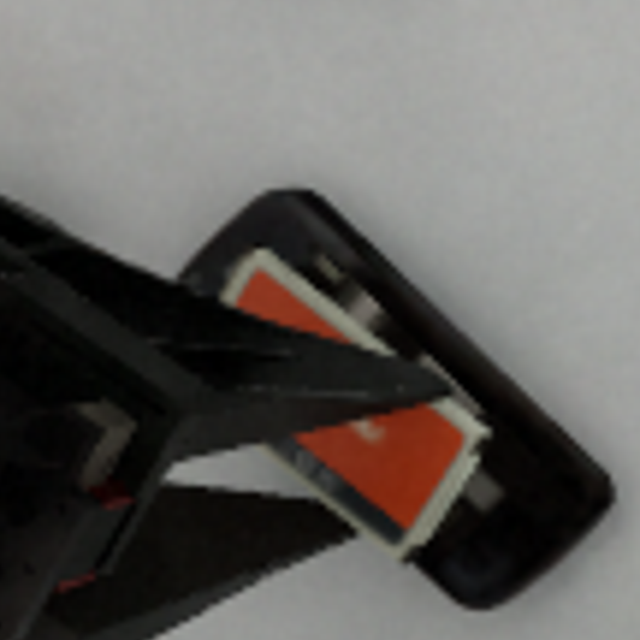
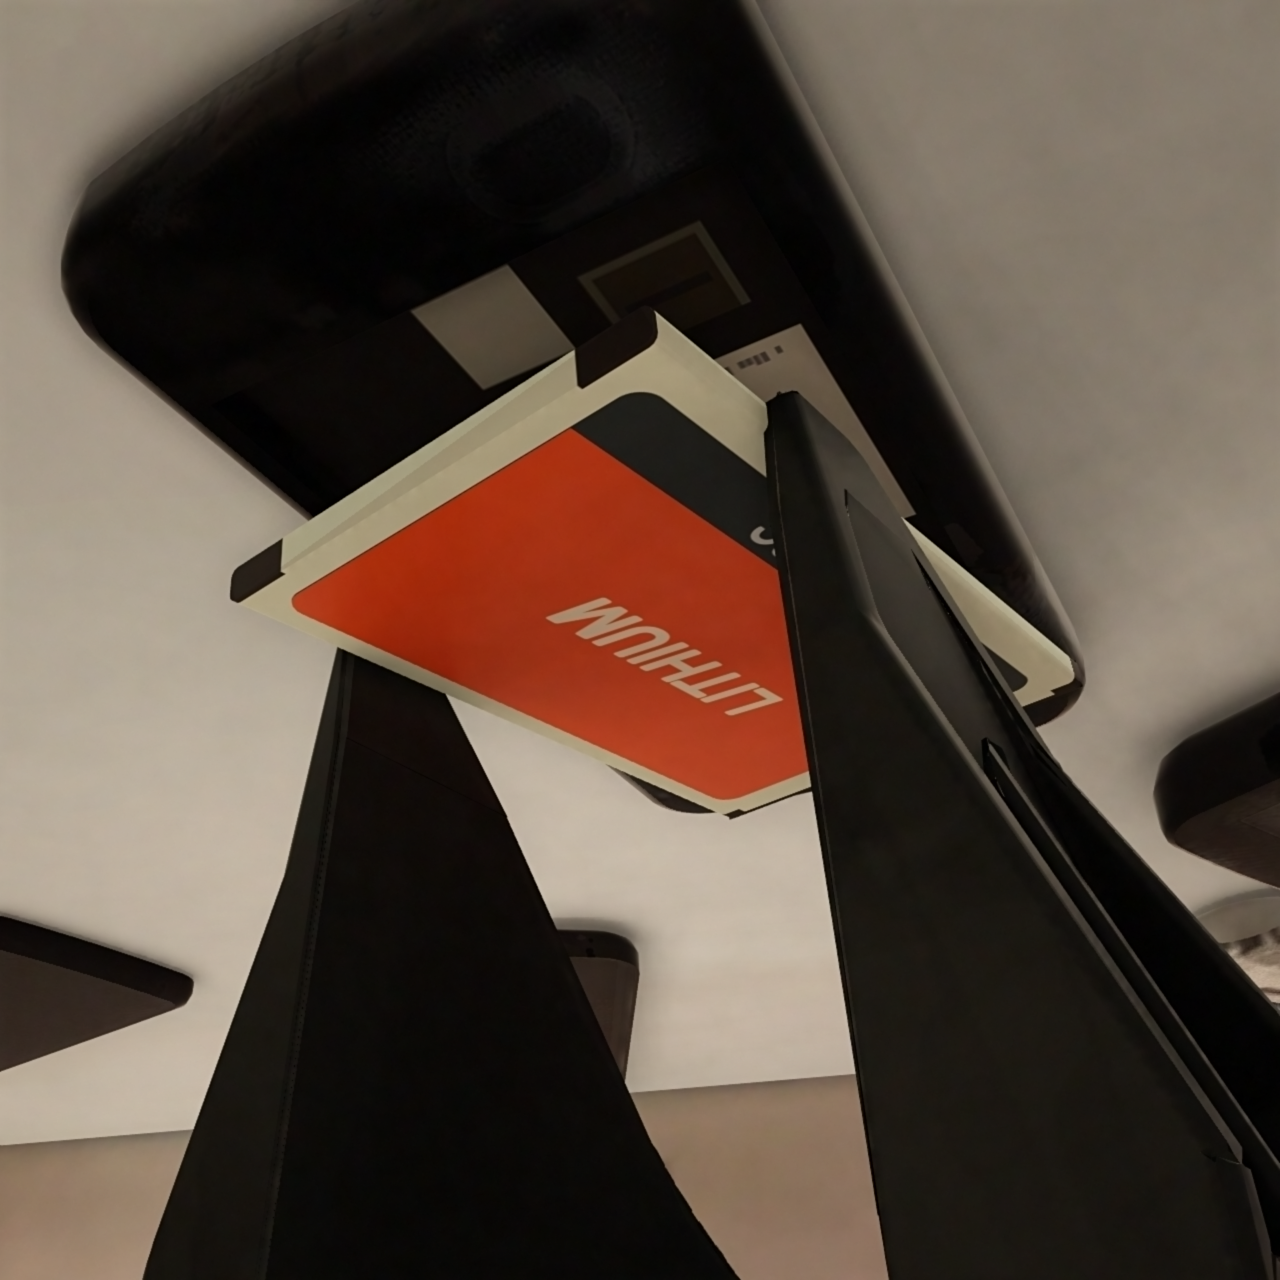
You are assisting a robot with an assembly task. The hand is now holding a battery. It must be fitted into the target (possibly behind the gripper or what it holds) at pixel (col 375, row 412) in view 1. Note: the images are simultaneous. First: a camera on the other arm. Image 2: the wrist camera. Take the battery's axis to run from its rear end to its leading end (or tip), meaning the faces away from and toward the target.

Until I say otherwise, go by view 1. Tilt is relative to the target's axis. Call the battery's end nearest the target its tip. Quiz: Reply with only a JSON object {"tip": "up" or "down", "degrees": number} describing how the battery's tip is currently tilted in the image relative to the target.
{"tip": "down", "degrees": 4}
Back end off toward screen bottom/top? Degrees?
Toward screen top, 4°
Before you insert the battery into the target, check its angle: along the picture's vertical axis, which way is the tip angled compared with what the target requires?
Down
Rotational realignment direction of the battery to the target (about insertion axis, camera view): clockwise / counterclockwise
clockwise
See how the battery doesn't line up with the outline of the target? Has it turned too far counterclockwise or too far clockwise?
counterclockwise
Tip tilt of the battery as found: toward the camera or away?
As found, the tip is tilted 3° toward the camera.
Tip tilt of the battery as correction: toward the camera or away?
As correction, the tip should be tilted 3° away from the camera.
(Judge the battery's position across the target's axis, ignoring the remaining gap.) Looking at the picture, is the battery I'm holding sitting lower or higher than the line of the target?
higher
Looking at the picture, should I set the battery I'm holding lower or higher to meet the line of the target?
lower
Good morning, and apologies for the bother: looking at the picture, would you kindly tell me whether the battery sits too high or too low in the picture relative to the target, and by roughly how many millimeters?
Too high, by 5 mm
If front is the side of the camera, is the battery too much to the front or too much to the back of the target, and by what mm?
Too much to the back, 3 mm.
